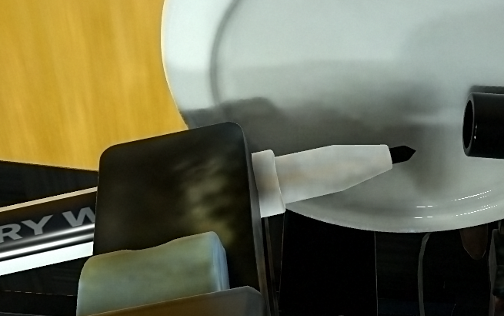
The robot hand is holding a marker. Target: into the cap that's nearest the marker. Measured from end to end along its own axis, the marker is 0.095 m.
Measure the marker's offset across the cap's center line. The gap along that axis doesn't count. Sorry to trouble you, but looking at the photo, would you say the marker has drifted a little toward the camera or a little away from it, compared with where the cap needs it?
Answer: toward
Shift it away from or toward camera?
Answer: Away
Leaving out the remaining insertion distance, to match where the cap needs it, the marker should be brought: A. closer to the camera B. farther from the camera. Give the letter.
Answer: B
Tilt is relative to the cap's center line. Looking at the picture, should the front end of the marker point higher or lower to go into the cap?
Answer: lower
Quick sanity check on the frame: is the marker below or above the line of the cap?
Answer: Below
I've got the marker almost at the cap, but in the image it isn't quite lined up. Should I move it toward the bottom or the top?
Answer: top
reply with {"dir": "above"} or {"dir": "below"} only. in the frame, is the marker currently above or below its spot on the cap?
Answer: {"dir": "below"}
